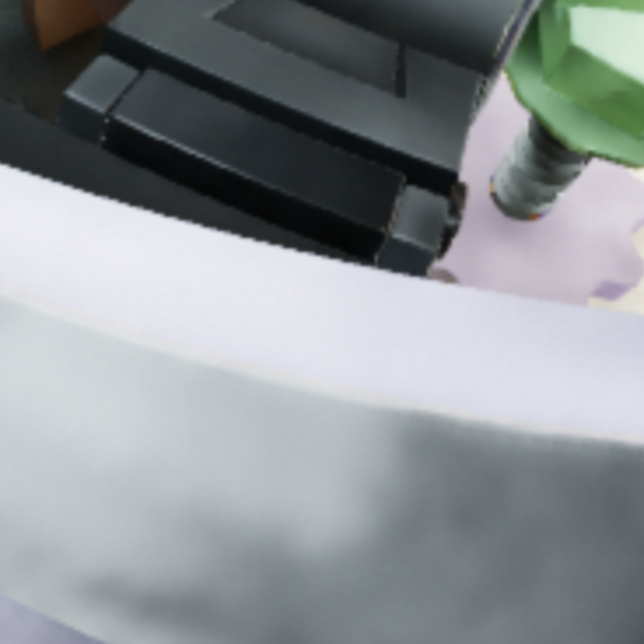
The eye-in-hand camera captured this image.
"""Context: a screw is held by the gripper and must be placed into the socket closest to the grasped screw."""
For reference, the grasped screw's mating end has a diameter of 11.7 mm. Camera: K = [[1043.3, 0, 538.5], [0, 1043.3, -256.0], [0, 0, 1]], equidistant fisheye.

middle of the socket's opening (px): [522, 190]
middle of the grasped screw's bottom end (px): [521, 186]
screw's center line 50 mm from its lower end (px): [629, 35]
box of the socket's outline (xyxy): [489, 159, 554, 221]
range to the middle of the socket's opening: 18.8 cm
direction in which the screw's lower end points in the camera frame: [-0.30, 0.72, 0.62]
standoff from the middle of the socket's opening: 5.8 mm
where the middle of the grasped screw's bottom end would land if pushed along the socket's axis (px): [511, 199]
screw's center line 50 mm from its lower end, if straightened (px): [630, 40]
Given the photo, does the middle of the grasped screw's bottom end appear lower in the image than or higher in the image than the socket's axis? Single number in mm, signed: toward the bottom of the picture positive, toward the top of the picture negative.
2.0
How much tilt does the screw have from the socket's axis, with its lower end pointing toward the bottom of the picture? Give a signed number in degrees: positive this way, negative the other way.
1
